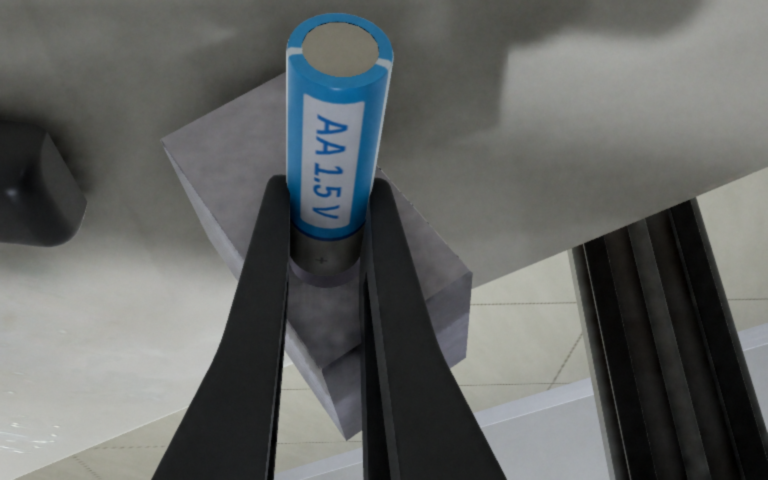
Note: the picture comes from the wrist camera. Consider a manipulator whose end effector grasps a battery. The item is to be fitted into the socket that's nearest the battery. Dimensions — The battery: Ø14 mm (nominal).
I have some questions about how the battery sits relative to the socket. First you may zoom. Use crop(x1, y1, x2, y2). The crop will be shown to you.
crop(140, 0, 520, 380)
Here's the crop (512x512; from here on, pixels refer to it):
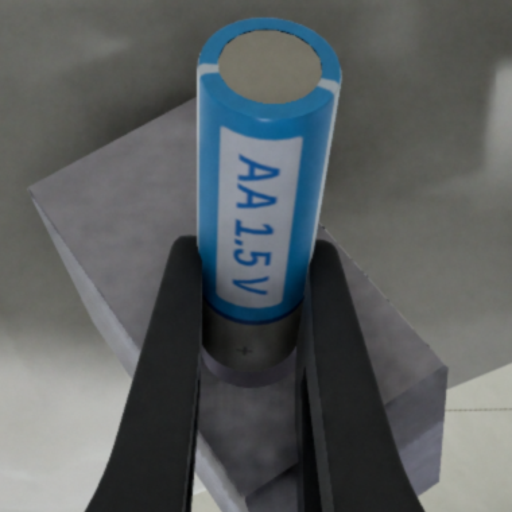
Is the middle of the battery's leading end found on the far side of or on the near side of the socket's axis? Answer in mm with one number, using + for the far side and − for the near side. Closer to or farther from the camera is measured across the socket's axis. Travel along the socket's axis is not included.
-1.9
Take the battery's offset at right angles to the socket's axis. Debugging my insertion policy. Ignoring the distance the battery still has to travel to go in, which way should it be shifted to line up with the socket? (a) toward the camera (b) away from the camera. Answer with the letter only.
b
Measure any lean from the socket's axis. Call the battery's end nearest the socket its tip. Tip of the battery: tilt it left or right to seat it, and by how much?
Right by 10°
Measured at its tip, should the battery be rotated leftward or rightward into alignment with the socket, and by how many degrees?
Rightward, 10°
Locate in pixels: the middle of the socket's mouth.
(254, 339)
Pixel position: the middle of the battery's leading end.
(248, 333)
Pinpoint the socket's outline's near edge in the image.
(266, 386)
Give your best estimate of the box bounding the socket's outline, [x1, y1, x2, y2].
[200, 293, 309, 387]
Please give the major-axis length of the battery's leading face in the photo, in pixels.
100 px
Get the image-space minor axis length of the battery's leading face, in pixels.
84 px
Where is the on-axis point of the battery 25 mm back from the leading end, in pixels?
(257, 223)
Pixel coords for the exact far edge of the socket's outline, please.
(243, 295)
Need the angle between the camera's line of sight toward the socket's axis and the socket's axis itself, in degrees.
31°
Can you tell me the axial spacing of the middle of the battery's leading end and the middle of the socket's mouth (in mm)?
4.9 mm
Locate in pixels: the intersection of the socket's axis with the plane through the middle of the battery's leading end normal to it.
(250, 321)
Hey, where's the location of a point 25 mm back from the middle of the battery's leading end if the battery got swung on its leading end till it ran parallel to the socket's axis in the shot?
(221, 225)
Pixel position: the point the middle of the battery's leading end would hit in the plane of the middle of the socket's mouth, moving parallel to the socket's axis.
(253, 351)
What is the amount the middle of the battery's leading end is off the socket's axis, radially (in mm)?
2.0 mm
